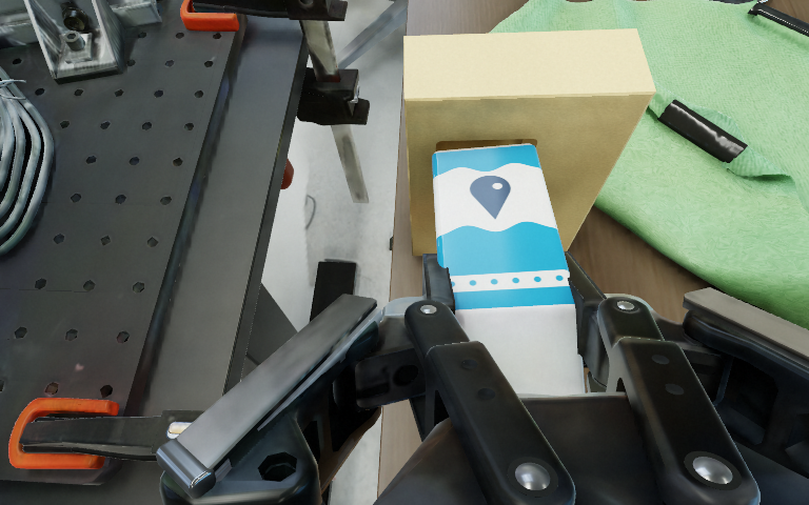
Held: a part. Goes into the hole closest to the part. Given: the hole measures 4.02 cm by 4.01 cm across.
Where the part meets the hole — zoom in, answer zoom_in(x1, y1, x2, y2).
zoom_in(230, 15, 720, 505)
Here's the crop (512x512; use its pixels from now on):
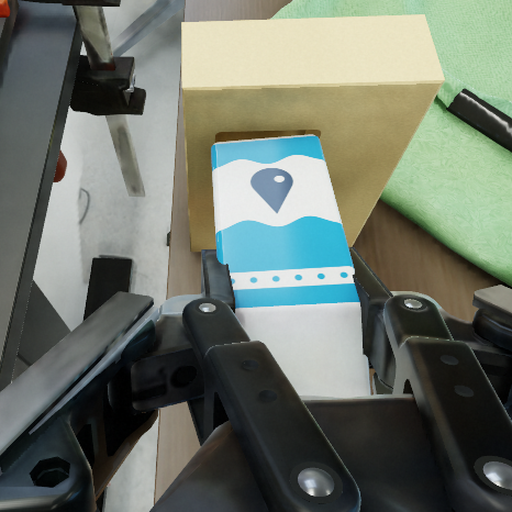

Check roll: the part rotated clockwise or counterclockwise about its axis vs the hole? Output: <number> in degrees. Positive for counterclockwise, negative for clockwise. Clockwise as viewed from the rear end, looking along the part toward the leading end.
4.9

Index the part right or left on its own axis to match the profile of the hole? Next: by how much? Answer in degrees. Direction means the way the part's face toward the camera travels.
Right, 4.9 degrees

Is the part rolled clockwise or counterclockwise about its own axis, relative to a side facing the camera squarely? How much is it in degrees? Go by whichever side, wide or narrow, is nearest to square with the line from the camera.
Clockwise, 5.9 degrees

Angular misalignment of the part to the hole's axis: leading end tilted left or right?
Left

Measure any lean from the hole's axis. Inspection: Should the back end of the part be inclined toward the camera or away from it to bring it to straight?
The back end should be inclined 14.6° away from the camera.

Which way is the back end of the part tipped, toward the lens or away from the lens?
Toward the lens

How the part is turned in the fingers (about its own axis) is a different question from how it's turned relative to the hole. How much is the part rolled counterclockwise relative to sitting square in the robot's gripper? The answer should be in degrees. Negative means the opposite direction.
6.2

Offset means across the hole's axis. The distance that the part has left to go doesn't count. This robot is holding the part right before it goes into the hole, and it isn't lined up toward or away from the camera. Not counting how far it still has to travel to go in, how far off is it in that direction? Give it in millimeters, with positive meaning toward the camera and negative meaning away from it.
+4.6 mm
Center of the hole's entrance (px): (263, 162)
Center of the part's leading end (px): (263, 176)
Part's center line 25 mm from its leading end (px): (270, 221)
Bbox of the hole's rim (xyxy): [213, 129, 322, 190]
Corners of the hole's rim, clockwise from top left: (215, 132), (322, 129), (304, 188), (213, 190)
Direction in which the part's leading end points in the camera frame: [0.01, -0.75, 0.67]
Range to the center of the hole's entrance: 21.8 cm
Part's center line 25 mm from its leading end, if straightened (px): (268, 232)
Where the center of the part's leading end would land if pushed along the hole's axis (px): (262, 156)
